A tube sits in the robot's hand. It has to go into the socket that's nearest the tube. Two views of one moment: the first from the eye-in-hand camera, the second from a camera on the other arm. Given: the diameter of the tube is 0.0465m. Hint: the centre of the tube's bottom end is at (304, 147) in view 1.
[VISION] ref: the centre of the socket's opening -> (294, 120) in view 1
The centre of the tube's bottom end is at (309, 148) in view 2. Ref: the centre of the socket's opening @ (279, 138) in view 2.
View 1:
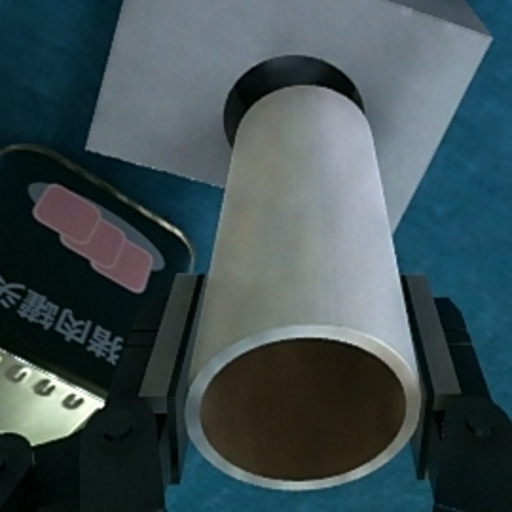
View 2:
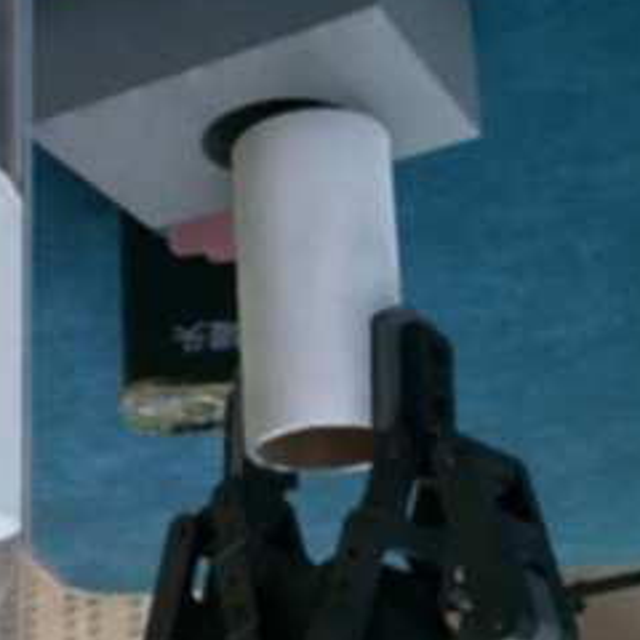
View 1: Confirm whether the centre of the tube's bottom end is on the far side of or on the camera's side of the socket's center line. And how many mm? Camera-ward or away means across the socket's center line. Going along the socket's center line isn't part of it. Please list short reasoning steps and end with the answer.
View 1: leading end at (304, 147), socket at (294, 120)
View 2: leading end at (309, 148), socket at (279, 138)
Let g be the gap along the axis, d the offset away from view 1's camera, and s the offset to the right in view 1
s ≈ 3.4 mm
In view 1 it looks 8.9 mm out along the axis: 0.49 g + 0.87 d - 0.01 s = 8.9
In view 2 it looks 3.8 mm out along the axis: 0.88 g + 0.36 d - 0.32 s = 3.8
Solving: g = 1.8 mm, d = 9.3 mm
Answer: far side, 9.3 mm
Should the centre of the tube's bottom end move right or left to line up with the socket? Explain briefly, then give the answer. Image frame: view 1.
Leading end at (304, 147), socket at (294, 120)
Gap along the axis ≈ 1.8 mm
Pushed straight in, it lands at (304, 144)
Its miss has a component of 10.3 px right
Scale that way ≈ 2.99 px/mm
Offset = 10.3 / 2.99 = 3.4 mm
Answer: left
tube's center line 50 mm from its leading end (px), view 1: (304, 249)
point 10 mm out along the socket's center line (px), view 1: (293, 136)
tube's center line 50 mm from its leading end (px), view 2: (318, 299)
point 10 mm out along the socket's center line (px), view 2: (281, 168)
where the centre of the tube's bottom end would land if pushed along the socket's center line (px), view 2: (309, 143)
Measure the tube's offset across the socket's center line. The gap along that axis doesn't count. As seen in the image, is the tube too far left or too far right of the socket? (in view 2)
Too far right
